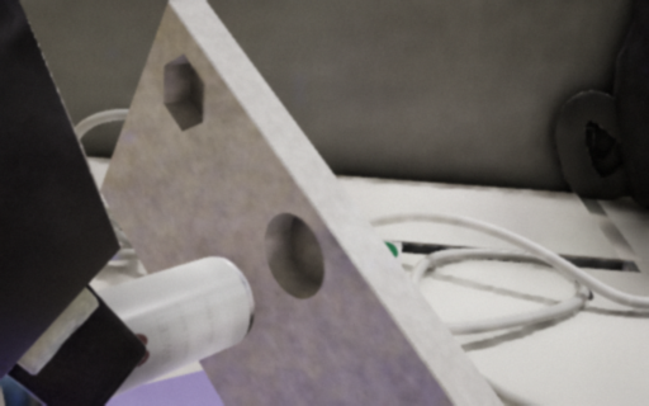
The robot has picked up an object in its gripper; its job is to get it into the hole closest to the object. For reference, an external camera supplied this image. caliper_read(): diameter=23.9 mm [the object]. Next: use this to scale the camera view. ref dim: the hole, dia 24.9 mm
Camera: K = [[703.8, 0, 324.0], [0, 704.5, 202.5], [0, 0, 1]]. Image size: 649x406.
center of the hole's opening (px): (293, 256)
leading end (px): (227, 298)
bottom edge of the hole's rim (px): (308, 298)
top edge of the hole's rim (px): (277, 214)
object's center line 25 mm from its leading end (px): (147, 327)
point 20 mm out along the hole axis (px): (236, 276)
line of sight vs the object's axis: 53°

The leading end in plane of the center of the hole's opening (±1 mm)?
no
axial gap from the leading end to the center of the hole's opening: 21.7 mm
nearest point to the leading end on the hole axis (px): (231, 278)
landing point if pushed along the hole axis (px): (288, 275)

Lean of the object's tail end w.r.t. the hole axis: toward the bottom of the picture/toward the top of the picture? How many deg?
up, 1°

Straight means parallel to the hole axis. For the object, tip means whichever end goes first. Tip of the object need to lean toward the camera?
Yes

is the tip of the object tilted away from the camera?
yes

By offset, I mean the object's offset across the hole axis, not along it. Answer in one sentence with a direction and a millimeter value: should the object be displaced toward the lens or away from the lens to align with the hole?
It should be displaced 5.0 mm toward the lens.

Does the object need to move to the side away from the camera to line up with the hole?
No
